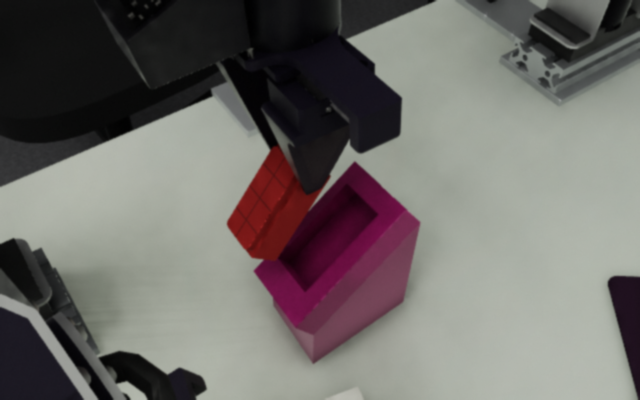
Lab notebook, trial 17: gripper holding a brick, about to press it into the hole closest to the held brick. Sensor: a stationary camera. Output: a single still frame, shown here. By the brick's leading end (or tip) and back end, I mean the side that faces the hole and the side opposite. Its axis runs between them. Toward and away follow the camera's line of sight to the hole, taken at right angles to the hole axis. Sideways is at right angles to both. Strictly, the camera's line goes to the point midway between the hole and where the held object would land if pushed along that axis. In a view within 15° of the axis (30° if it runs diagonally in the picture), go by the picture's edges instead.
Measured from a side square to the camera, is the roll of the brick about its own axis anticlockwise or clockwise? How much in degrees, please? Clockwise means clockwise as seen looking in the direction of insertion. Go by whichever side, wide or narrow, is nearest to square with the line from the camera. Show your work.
Across its leading end, its midline runs from (262,245) to (316,161)
Square to the camera, that would run from (277,255) to (300,152)
So it's rolled about 28° clockwise
=> clockwise, 28°

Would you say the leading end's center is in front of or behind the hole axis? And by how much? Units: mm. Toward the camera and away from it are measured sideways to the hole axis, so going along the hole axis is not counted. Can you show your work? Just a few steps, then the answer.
Leading end at (288,204), hole at (326,236)
Gap along the axis ≈ 31.0 mm
Pushed straight in, it lands at (315,221)
Its miss has a component of 17.6 px away from the viewer
Scale that way ≈ 1.27 px/mm
Offset = 17.6 / 1.27 = 13.9 mm
=> behind, 13.9 mm

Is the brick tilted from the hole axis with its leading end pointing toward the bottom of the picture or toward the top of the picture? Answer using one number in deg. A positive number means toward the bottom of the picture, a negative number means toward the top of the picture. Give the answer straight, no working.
-15

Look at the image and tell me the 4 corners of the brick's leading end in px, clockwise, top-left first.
(302,146), (331,176), (275,261), (250,229)

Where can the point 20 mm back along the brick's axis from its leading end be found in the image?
(264,198)

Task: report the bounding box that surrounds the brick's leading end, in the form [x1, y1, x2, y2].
[250, 146, 331, 261]

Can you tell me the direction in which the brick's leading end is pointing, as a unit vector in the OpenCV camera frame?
[0.66, 0.15, 0.73]

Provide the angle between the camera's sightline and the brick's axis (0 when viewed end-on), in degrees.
45°

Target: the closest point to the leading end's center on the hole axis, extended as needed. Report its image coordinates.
(300,219)

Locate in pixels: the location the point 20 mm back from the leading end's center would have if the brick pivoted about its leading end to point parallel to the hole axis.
(270,191)
